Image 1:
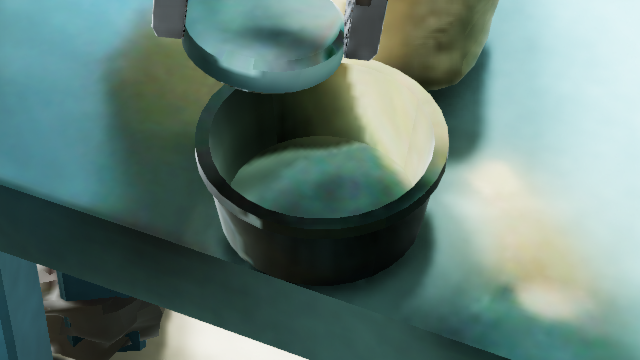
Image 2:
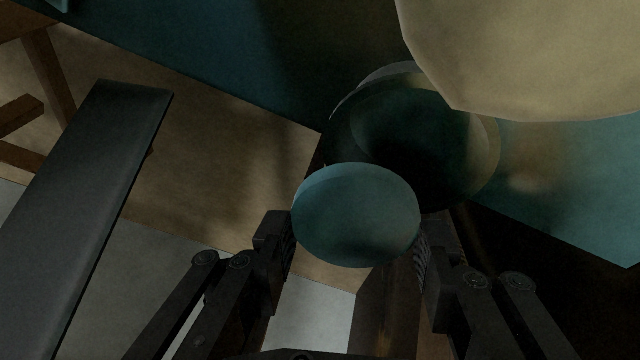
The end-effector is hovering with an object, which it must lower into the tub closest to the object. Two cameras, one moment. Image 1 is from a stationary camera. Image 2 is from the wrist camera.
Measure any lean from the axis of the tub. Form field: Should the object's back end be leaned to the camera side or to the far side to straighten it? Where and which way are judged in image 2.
The back end should be leaned 5° to the far side.
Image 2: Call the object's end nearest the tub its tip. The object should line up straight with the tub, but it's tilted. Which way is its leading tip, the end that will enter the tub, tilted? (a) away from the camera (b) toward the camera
a
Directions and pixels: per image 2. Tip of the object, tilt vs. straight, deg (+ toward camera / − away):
-5°
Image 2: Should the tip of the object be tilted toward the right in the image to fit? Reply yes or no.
yes
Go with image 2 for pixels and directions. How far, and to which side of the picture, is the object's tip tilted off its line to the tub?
7° to the left
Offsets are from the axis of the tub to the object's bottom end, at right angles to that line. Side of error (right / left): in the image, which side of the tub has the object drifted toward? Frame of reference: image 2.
Left
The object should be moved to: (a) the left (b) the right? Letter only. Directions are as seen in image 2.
b
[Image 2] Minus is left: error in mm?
-16.2 mm
